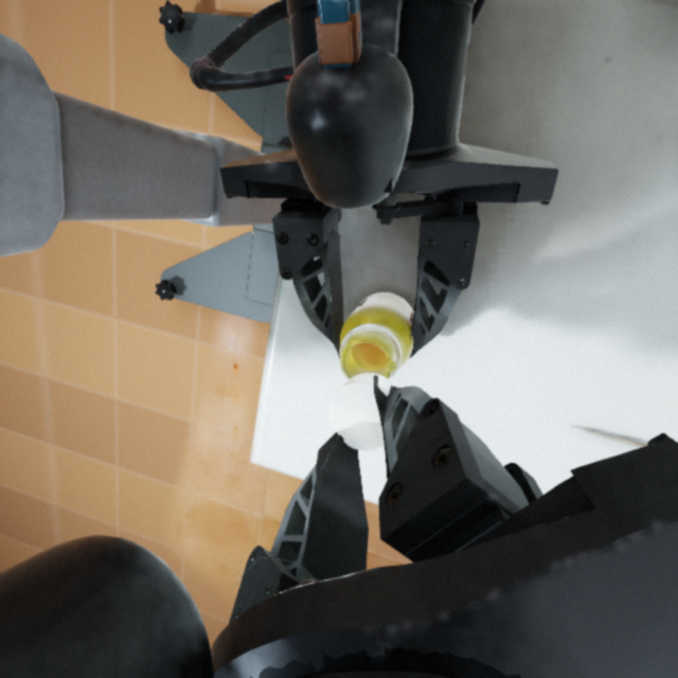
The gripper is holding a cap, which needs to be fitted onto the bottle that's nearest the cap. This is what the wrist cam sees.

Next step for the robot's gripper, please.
Swing the cap's back end 7° right and 6° to the far side, pivoting on its leading end. Shift the cap 8.1 mm left and 14.2 mm to the near side. Then push it straight on.
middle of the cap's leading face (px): (370, 405)
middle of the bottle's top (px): (367, 364)
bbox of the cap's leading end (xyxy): [338, 372, 404, 437]
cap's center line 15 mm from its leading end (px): (362, 416)
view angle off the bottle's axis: 23°
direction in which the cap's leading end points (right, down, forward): [0.31, -0.16, 0.94]
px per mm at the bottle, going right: 2.1
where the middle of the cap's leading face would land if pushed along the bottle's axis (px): (374, 395)
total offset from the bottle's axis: 16.4 mm
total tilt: 9°
